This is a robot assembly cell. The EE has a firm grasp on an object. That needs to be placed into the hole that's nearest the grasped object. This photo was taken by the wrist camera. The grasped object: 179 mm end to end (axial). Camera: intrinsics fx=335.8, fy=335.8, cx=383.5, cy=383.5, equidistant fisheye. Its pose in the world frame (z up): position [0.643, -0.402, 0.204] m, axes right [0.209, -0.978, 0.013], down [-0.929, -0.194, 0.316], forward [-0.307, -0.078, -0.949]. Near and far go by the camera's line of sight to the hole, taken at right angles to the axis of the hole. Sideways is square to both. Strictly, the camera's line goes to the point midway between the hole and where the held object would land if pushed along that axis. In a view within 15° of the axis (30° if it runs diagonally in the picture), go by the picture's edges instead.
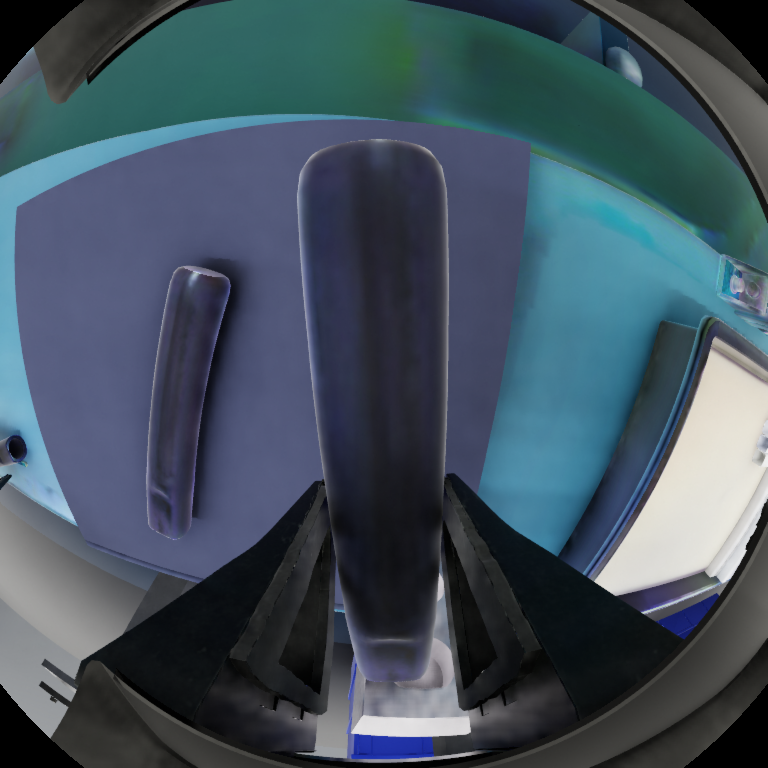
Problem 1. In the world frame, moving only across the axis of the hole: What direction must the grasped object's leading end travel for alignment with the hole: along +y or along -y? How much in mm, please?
15 mm -y
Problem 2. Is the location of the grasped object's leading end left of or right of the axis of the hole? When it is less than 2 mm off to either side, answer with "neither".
left
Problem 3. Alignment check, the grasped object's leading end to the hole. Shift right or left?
right
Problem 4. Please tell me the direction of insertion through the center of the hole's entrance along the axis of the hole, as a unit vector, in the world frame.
[-1.00, -0.03, 0.00]
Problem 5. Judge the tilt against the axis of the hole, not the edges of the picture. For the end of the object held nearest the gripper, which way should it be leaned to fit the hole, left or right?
right
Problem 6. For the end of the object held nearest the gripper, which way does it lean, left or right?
left
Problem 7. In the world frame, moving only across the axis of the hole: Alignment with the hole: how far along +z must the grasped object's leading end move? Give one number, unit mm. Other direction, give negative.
-1
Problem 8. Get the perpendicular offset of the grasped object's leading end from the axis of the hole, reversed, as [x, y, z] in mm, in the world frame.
[0.4, -15.1, -0.6]
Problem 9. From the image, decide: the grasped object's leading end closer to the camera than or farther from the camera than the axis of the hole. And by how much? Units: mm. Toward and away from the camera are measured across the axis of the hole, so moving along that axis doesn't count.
8 mm closer
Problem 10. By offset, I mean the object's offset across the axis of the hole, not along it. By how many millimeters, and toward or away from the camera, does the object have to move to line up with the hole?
8 mm away from the camera.
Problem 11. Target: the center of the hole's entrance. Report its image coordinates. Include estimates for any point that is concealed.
(421, 663)
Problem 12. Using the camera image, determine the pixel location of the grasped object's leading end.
(393, 656)
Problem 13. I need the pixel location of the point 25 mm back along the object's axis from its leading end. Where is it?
(392, 631)
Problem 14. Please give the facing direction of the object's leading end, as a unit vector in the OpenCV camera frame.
[0.04, 0.95, 0.30]
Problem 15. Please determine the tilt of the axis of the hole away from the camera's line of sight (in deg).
29
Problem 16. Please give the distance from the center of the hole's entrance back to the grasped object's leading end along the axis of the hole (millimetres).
8
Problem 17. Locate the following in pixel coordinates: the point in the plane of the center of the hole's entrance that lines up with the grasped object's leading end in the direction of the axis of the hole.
(389, 663)
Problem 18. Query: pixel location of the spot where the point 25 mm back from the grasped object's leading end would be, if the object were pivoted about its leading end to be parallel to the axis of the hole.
(406, 632)
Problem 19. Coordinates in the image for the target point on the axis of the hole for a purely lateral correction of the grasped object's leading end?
(425, 656)
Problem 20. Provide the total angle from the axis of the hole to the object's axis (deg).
13
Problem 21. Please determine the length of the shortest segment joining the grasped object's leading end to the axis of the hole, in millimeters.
15
